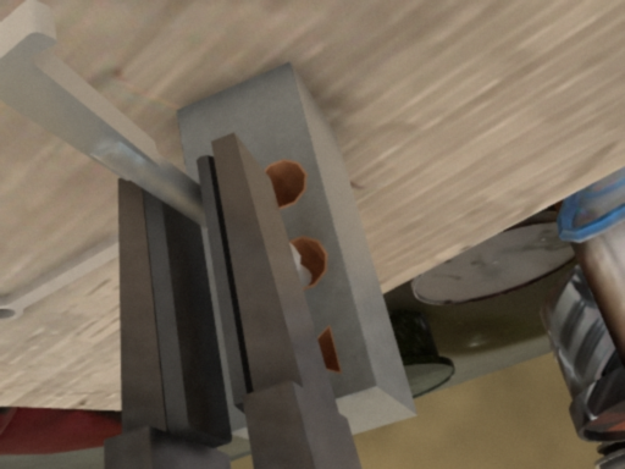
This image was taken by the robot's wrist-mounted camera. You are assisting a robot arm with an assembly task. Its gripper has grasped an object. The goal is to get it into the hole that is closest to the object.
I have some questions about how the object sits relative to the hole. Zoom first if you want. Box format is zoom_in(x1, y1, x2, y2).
zoom_in(230, 210, 370, 350)
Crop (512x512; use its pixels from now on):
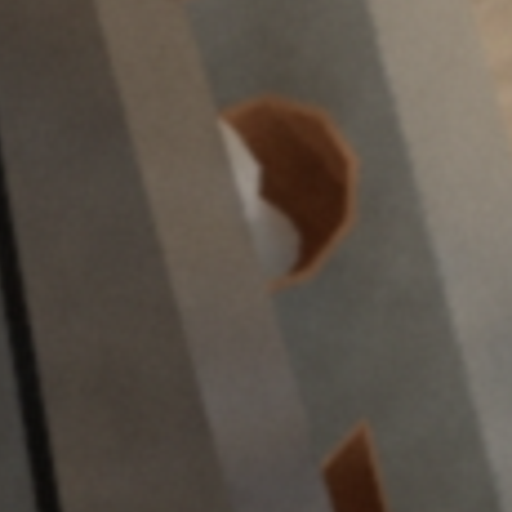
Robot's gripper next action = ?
Swing the object's back end 3 deg to the left and 6 deg toward the top of the picture, pivoting on its leading end. Shift the object 4 mm toward the top of the picture. Then push it straight in.
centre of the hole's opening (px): [259, 194]
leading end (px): [266, 247]
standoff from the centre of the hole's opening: 1 mm
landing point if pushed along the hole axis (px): [271, 252]
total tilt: 7 deg
